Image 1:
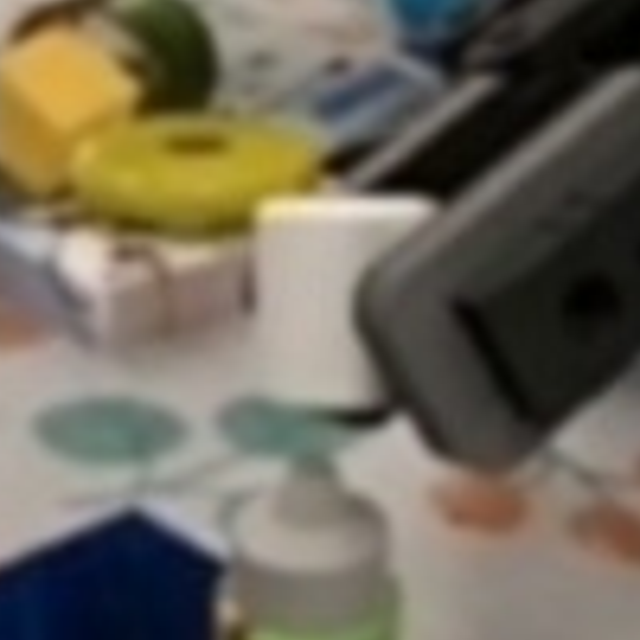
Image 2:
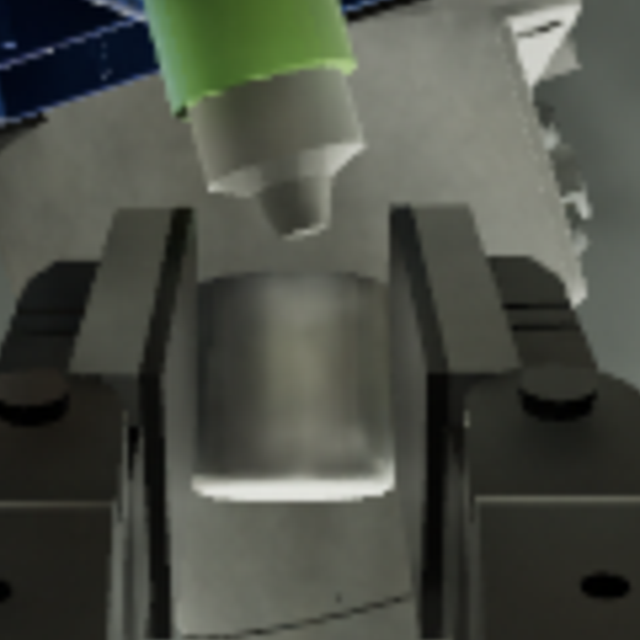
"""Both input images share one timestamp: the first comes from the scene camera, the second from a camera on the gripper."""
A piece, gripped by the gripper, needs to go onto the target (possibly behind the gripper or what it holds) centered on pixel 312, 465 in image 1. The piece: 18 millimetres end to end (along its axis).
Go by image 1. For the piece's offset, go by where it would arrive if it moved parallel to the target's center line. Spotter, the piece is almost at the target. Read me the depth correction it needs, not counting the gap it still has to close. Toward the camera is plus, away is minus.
+4.8 mm
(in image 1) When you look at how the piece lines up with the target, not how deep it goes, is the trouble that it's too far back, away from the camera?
Yes
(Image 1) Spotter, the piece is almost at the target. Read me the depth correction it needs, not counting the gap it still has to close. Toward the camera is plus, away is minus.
+4.8 mm
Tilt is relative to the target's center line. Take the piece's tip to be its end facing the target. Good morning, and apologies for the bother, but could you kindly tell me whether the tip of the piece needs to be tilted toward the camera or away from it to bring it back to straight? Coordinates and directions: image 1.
Away
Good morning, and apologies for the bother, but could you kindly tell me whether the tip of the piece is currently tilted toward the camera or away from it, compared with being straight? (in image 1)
Toward
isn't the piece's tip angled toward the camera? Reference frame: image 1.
yes
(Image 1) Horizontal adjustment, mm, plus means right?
-3.2 mm
